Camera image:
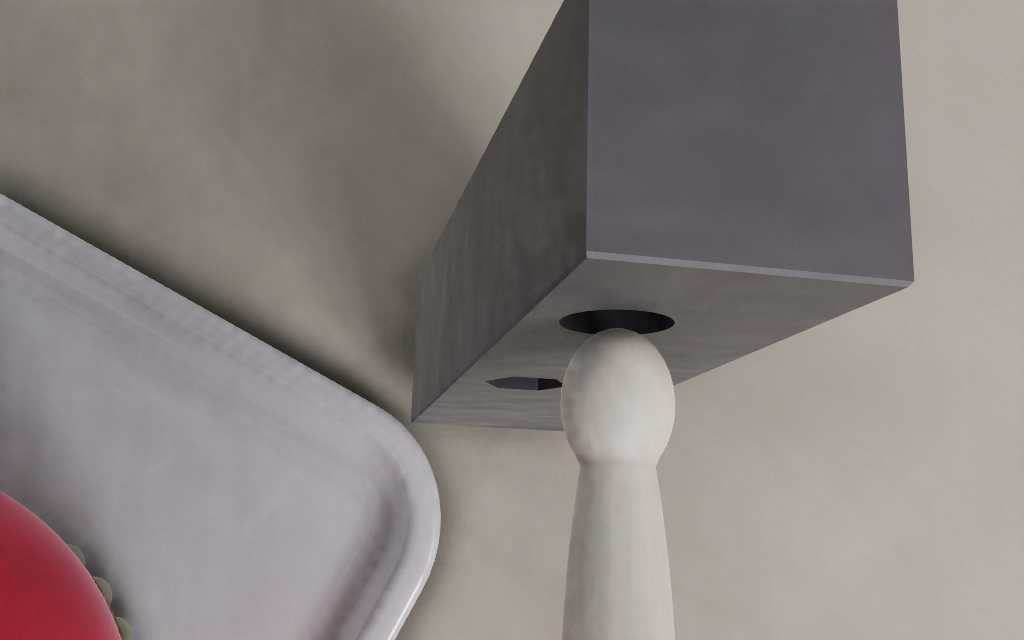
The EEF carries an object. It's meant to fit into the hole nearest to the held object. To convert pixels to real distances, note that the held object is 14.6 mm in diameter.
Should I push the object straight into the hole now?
No. Move the object 3.0 mm away from the camera. Then push it straight in.
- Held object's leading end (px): (617, 329)
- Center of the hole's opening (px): (616, 323)
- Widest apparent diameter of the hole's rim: 115 px
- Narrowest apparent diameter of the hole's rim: 26 px
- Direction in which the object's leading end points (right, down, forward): [0.02, -0.97, 0.23]
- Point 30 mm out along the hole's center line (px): (615, 553)
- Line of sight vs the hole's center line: 77°
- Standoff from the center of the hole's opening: 1.5 mm
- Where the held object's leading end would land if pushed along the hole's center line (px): (617, 318)
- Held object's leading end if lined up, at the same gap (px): (616, 334)
